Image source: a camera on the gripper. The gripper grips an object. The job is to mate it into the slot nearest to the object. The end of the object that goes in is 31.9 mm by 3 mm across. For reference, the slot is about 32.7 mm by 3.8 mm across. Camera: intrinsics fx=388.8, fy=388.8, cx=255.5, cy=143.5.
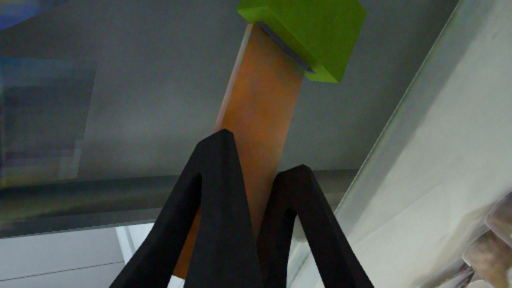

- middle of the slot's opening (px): x=288, y=49
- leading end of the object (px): x=278, y=48
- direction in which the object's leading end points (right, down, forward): [0.28, -0.93, 0.24]
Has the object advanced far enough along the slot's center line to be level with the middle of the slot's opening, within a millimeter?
yes
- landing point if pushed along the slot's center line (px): x=279, y=46
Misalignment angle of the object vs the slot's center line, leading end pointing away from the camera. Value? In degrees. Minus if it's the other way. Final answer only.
6
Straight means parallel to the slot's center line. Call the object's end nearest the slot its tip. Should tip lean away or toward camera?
toward
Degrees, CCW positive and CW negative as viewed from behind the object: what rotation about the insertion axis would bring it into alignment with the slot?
-3°
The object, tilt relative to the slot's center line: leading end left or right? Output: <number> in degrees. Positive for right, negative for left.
-5
